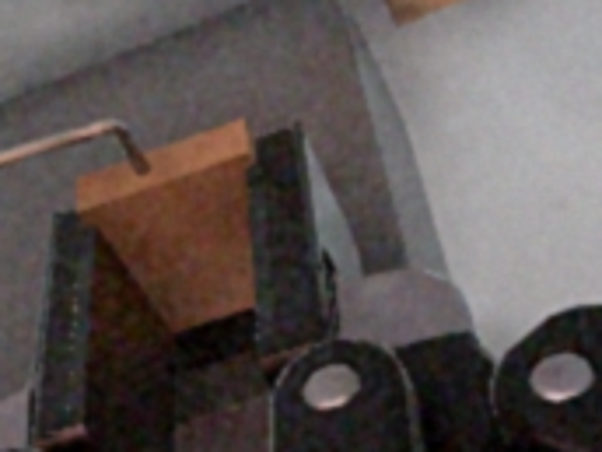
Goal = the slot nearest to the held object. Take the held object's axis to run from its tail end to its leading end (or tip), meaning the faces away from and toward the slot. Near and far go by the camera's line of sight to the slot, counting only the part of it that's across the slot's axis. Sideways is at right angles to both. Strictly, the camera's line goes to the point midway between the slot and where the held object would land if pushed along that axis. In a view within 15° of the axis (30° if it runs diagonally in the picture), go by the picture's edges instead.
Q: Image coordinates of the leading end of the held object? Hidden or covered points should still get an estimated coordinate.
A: (240, 292)
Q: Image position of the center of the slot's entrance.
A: (254, 319)
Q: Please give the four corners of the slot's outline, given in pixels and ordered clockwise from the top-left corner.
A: (164, 324), (340, 261), (351, 315), (167, 379)
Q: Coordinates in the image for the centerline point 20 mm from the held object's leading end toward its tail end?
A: (176, 191)
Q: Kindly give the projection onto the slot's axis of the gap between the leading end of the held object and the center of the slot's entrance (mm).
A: 3.4
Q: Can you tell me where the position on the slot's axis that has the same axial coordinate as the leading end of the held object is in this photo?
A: (243, 302)
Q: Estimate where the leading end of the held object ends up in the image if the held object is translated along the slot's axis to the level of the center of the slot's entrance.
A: (251, 309)
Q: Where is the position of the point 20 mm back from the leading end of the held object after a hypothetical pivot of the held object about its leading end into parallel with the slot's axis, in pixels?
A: (172, 186)
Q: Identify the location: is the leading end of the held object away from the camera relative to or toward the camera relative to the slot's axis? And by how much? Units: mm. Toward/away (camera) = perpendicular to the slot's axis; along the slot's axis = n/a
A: 1.8 mm away
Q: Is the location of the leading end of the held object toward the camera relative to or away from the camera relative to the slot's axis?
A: away
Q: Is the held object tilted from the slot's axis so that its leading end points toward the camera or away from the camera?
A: away
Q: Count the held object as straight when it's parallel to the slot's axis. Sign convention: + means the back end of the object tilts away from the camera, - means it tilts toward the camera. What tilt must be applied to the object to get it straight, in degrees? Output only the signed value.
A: +3
